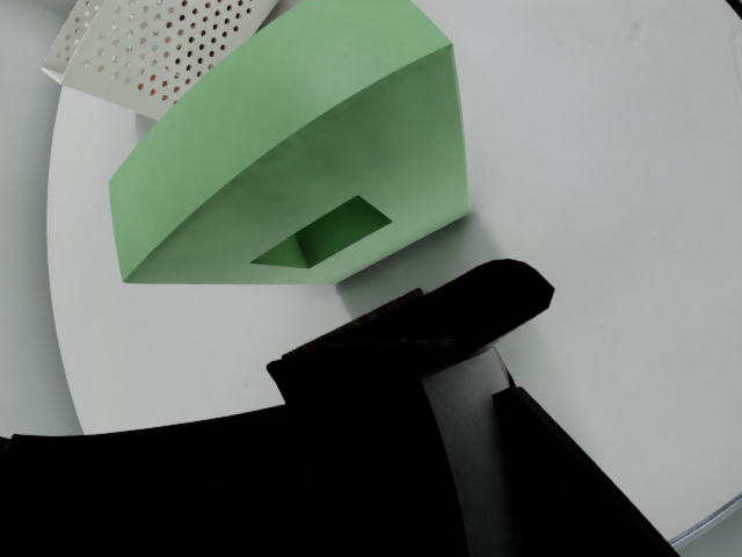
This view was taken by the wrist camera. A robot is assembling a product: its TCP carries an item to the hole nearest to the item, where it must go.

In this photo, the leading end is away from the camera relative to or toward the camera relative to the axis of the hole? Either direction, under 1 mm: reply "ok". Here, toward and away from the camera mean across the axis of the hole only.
toward
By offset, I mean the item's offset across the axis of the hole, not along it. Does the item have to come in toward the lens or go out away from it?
out
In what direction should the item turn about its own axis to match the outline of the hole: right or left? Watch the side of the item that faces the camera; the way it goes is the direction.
left
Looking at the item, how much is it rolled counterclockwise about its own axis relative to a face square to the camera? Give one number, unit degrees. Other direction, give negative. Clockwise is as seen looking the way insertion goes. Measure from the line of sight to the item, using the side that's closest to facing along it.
14
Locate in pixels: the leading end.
x=364, y=319
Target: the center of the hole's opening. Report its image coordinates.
x=328, y=239
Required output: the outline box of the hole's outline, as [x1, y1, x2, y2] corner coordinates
[248, 194, 393, 268]
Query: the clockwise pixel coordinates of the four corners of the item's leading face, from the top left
x=278, y=356, x=419, y=286, x=428, y=289, x=331, y=338
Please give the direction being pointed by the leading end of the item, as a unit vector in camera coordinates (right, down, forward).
[-0.44, -0.89, 0.15]
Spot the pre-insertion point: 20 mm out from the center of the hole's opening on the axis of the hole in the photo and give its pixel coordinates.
x=360, y=311
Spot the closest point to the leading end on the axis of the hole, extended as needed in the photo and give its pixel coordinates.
x=364, y=320
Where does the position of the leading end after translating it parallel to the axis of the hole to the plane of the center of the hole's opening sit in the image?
x=323, y=228
